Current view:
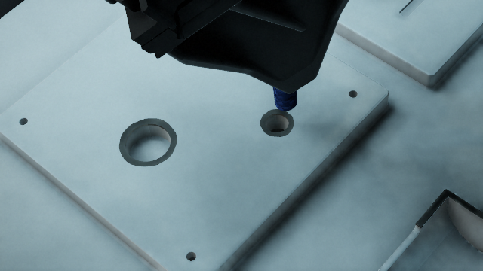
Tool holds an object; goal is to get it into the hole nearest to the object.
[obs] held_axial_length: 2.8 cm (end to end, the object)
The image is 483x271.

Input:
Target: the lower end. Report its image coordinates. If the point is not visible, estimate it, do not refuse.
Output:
[286, 101]
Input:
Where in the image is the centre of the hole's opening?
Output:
[277, 122]
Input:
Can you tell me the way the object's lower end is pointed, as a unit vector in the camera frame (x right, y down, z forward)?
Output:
[0.11, 0.54, 0.83]
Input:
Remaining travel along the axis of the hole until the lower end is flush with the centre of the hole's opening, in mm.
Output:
12.3 mm
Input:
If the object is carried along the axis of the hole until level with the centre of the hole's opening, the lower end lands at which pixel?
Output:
[286, 121]
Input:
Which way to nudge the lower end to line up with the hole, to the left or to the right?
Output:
Left
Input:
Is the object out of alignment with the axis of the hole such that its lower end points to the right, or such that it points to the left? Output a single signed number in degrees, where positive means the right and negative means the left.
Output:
+3
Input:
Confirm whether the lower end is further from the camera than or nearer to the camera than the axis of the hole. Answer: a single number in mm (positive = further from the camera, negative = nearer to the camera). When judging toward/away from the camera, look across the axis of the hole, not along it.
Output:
+0.4
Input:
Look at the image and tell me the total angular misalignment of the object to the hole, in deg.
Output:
3°
